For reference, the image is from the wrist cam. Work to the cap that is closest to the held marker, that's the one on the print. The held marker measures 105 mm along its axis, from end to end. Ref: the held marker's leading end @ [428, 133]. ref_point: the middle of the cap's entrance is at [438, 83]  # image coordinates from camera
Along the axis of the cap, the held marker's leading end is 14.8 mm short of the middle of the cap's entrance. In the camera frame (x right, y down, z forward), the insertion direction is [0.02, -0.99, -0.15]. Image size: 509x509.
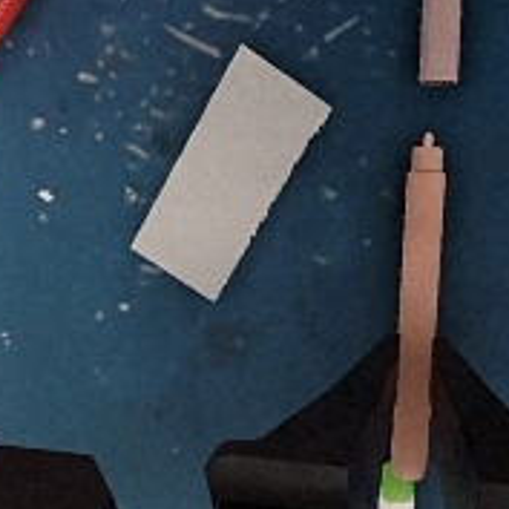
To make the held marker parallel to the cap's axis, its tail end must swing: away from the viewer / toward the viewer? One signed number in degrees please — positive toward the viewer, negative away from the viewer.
-7
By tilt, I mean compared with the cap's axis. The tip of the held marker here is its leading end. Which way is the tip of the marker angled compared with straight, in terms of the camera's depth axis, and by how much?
Away from the camera, 7°
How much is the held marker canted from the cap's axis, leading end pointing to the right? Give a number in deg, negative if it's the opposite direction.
+1
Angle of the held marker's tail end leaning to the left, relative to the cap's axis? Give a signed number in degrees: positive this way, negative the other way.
+1
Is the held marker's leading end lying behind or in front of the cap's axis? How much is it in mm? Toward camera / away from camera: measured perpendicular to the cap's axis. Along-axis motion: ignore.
Hard to tell from this view: probably between 5.0 mm in front and 18.0 mm behind. A closer look or another angle would help.
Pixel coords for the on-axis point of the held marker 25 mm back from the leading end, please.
[423, 216]
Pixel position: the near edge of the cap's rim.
[438, 80]
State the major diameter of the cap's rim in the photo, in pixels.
33
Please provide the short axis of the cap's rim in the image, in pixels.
5
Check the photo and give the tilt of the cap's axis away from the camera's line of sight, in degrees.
82
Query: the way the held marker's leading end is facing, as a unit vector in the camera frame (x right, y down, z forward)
[0.05, -1.00, -0.04]
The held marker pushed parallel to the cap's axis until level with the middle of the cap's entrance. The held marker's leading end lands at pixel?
[430, 82]
